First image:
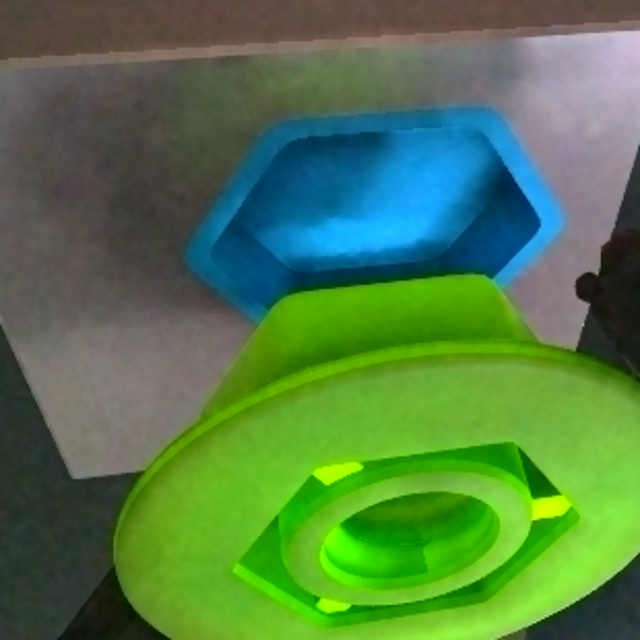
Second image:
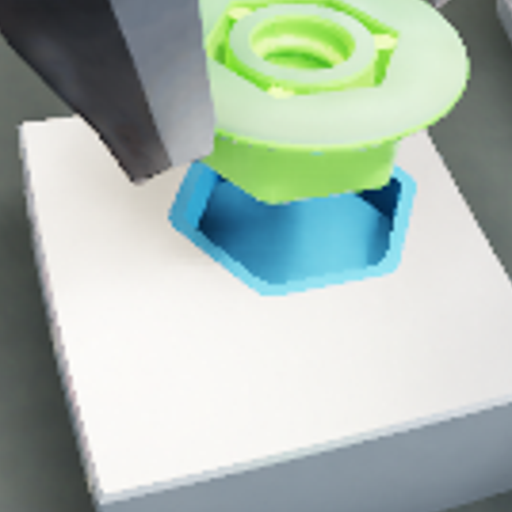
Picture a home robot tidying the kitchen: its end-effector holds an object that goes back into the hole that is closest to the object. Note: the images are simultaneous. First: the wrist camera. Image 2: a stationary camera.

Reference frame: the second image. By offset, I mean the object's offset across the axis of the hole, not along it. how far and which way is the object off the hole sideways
1 mm left

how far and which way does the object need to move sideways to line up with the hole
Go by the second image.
1 mm right

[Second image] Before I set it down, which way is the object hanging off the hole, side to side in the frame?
Left

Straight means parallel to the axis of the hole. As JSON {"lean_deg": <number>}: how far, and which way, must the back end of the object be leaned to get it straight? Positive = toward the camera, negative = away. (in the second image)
{"lean_deg": 6}

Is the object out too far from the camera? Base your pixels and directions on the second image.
No

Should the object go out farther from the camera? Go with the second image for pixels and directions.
Yes
